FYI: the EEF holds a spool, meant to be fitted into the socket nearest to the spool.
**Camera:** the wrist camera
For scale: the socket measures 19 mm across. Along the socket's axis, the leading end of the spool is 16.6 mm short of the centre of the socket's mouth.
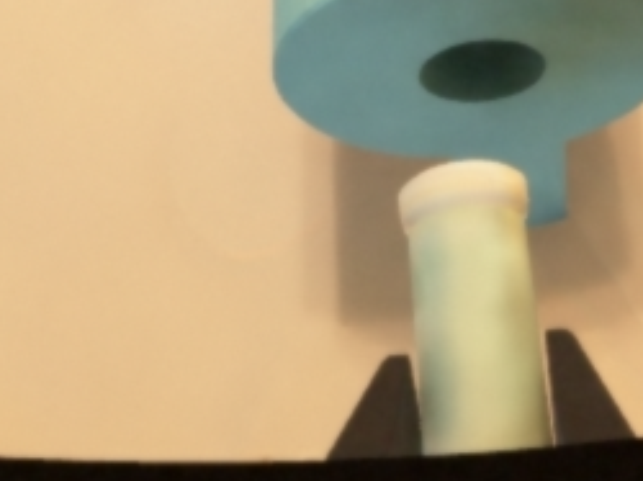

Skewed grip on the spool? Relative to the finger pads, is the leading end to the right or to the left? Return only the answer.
left

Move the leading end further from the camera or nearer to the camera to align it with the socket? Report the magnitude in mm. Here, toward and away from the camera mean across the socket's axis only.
nearer, 2 mm

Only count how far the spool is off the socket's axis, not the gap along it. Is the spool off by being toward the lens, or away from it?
Away from the lens, 2 mm.
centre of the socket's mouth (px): (482, 72)
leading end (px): (461, 184)
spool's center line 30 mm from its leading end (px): (483, 403)
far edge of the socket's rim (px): (484, 101)
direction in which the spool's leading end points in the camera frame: [-0.10, -0.84, 0.54]
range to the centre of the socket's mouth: 16.1 cm
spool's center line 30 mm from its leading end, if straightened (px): (481, 403)
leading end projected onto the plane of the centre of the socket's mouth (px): (452, 81)
